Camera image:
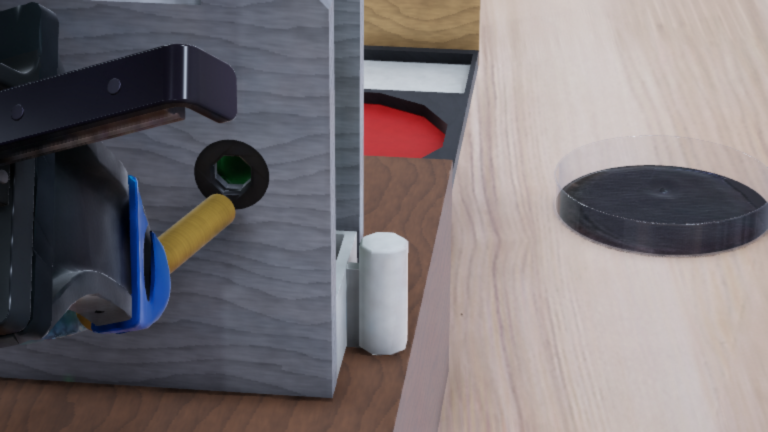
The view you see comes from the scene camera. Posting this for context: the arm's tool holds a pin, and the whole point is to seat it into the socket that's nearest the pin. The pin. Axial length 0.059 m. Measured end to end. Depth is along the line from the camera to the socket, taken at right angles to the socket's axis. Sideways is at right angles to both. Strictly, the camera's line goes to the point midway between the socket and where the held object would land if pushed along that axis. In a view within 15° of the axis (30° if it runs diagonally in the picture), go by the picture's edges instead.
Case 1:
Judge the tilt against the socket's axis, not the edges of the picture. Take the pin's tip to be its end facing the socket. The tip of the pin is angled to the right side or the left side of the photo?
It is angled to the right side.

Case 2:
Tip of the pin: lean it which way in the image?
Left

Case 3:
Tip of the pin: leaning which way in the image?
Right

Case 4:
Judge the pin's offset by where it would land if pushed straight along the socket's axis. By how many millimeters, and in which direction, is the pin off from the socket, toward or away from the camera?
4.5 mm away from the camera

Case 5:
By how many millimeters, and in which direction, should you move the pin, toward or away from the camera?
4.5 mm toward the camera

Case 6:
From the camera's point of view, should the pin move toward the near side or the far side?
Toward the near side.
